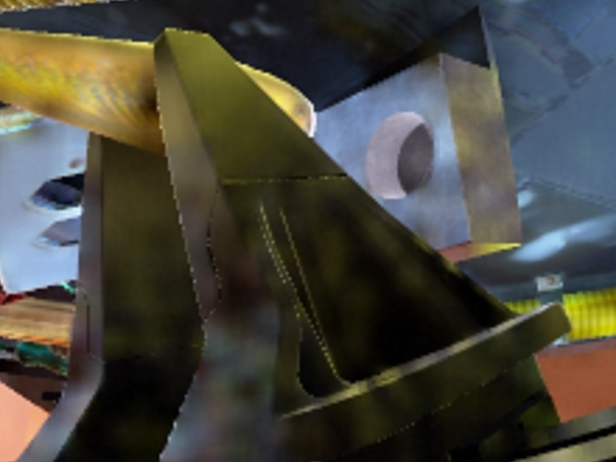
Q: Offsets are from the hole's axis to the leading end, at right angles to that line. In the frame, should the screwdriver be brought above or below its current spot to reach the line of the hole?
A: Below
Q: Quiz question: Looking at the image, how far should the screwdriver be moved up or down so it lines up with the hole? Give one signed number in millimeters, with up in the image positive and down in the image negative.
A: -2 mm
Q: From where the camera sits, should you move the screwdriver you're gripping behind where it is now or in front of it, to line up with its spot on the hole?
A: Behind
